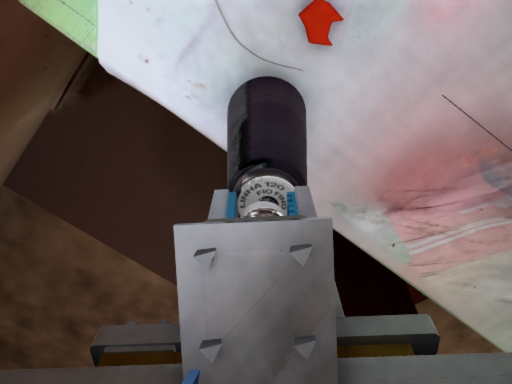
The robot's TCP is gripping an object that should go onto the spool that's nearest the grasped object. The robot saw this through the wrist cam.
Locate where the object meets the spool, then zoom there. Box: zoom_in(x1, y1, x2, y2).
zoom_in(190, 160, 320, 290)
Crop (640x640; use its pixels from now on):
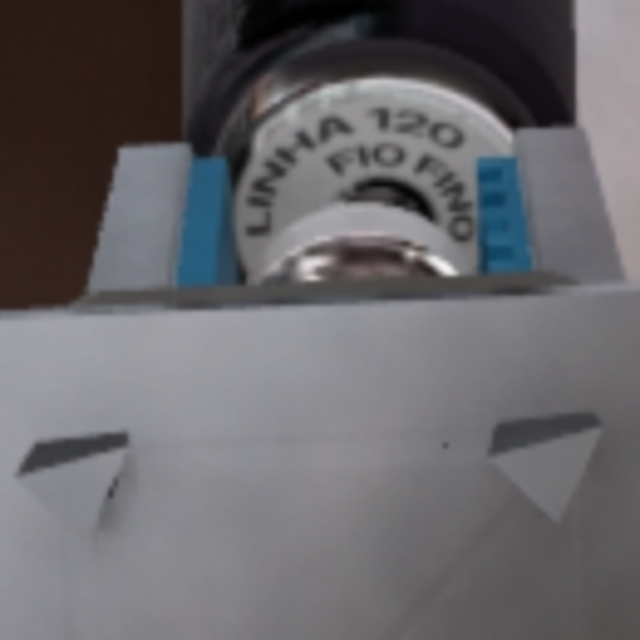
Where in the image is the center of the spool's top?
(379, 225)
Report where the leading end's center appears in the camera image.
(363, 313)
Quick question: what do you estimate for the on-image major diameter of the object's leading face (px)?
243
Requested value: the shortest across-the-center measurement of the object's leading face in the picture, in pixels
223
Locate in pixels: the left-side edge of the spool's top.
(205, 227)
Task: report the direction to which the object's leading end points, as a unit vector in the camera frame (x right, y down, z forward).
[0.02, -0.32, 0.95]
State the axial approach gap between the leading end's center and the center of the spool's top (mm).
13.0
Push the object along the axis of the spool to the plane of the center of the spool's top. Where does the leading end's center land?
(362, 229)
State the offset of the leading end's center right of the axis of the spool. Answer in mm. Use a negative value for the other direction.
-1.5
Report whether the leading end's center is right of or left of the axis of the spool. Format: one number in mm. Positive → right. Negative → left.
-1.5
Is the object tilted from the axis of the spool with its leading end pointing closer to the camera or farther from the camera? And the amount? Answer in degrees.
13 degrees farther
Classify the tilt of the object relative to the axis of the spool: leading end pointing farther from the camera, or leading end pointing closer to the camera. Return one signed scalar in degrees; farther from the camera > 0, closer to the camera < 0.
13
